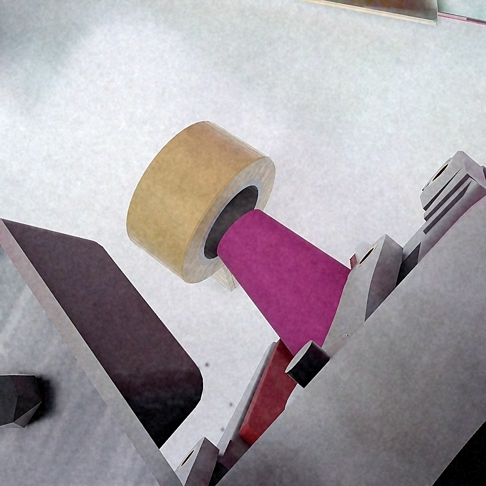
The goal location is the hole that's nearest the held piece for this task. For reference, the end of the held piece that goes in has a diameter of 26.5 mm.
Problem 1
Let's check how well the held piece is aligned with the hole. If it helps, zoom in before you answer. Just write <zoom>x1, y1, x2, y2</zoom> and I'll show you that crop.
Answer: <zoom>140, 150, 370, 380</zoom>
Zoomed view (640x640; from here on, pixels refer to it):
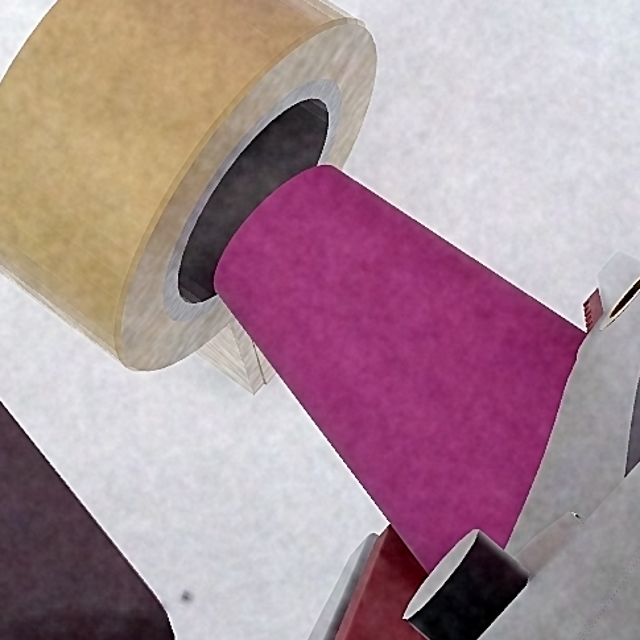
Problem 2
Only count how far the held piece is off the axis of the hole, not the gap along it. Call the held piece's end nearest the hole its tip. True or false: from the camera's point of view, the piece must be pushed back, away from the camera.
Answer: True
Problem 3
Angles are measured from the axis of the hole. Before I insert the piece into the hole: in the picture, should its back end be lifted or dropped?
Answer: Lifted
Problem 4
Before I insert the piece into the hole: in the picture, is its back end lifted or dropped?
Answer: Dropped
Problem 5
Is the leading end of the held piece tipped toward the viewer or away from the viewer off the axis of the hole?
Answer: Away
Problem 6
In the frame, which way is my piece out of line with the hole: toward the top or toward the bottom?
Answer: bottom
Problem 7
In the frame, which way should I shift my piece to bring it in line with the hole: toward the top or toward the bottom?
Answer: top
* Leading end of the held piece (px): [277, 231]
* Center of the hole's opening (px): [255, 202]
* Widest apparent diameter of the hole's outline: 242 px
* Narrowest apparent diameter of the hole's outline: 77 px
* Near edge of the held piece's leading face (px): [250, 212]
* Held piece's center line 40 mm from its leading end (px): [516, 452]
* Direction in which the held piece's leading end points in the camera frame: [-0.69, -0.64, 0.34]
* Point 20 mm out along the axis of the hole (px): [383, 290]
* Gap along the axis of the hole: 5.1 mm
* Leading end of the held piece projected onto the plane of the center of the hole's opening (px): [245, 209]
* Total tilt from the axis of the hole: 9 degrees
